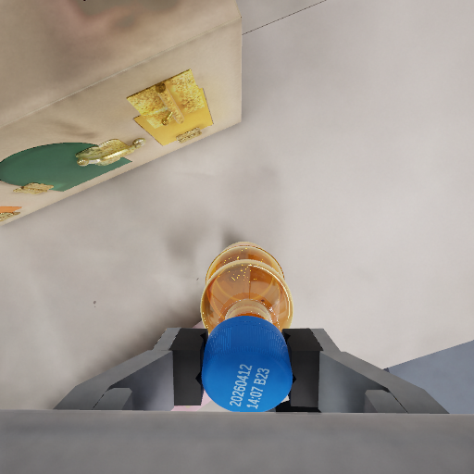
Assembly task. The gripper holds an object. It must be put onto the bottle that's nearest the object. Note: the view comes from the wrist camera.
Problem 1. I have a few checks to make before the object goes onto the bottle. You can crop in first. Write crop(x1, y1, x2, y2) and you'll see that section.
crop(140, 220, 370, 450)
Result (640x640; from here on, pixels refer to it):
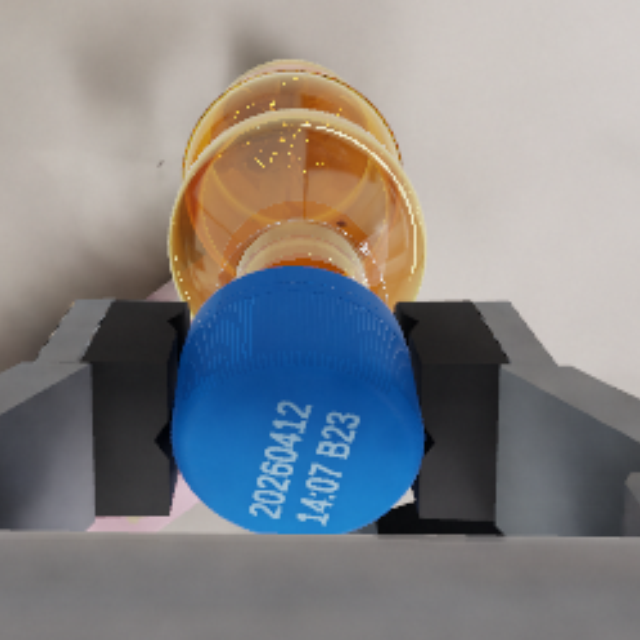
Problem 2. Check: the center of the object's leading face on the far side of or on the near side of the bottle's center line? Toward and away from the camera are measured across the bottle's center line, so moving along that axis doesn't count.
Near side
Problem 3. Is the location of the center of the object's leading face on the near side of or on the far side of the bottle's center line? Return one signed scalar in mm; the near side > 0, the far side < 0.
11
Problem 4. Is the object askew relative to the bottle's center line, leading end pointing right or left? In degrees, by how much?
1° right
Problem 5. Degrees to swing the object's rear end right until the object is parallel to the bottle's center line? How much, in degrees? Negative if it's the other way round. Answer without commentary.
1
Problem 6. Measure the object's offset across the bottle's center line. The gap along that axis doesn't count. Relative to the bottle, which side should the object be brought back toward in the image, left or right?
Right
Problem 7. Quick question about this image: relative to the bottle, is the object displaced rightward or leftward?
It's displaced leftward.
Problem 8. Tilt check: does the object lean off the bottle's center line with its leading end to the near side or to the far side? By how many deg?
14° to the near side
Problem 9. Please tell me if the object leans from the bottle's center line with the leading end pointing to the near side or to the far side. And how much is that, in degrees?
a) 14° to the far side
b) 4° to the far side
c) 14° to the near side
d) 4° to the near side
c
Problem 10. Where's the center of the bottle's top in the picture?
(301, 313)
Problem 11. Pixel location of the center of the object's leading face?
(295, 354)
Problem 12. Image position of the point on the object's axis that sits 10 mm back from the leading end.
(296, 423)
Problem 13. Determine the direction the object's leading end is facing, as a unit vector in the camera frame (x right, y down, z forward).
[0.02, -0.32, 0.95]
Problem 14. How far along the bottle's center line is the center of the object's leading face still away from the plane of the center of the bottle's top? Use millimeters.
32 mm
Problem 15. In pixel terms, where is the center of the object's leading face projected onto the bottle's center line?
(310, 438)
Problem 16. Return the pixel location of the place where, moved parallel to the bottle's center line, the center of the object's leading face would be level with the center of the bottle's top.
(290, 251)
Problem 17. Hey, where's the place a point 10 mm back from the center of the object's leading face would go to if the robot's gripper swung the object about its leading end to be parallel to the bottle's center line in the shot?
(297, 405)
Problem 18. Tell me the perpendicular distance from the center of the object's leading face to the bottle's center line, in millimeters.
11
